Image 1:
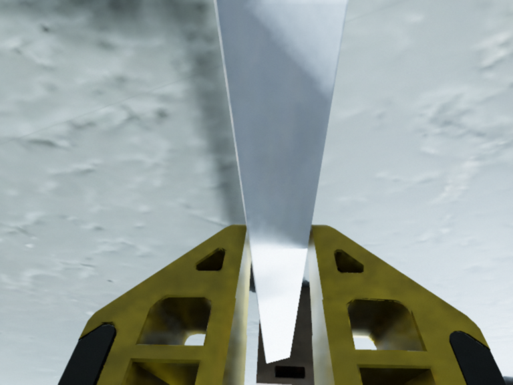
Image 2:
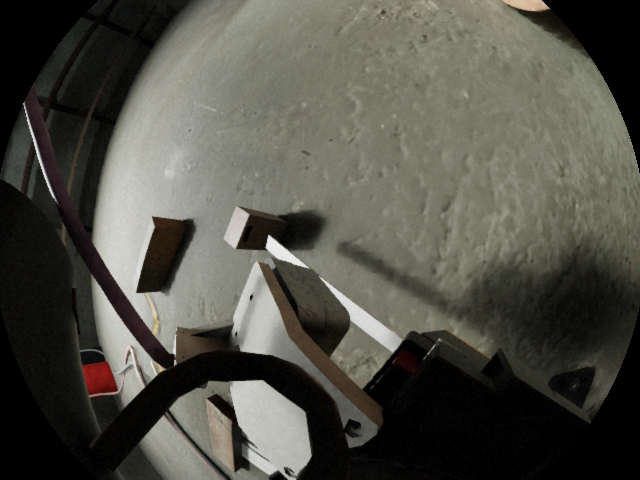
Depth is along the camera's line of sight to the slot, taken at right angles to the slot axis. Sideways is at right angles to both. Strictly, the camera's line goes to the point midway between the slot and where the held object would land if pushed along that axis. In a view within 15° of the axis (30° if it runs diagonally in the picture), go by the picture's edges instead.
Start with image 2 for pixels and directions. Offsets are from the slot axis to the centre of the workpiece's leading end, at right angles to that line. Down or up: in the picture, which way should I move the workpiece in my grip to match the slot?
down
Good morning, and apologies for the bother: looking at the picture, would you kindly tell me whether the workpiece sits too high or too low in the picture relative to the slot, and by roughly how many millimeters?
Too high, by 6.5 mm
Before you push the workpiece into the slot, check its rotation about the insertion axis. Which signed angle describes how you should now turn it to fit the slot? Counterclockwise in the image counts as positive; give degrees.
-17°
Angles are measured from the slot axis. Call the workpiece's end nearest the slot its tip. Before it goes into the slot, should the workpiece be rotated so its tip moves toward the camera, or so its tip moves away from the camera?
It should be rotated so its tip moves toward the camera.
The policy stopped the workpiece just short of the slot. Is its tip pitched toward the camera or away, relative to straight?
Its tip is pitched away from the camera.
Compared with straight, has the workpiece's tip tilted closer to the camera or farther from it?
Farther from the camera.
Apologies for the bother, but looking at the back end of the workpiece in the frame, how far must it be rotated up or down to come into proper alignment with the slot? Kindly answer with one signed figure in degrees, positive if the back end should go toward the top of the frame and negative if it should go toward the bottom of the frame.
+4°
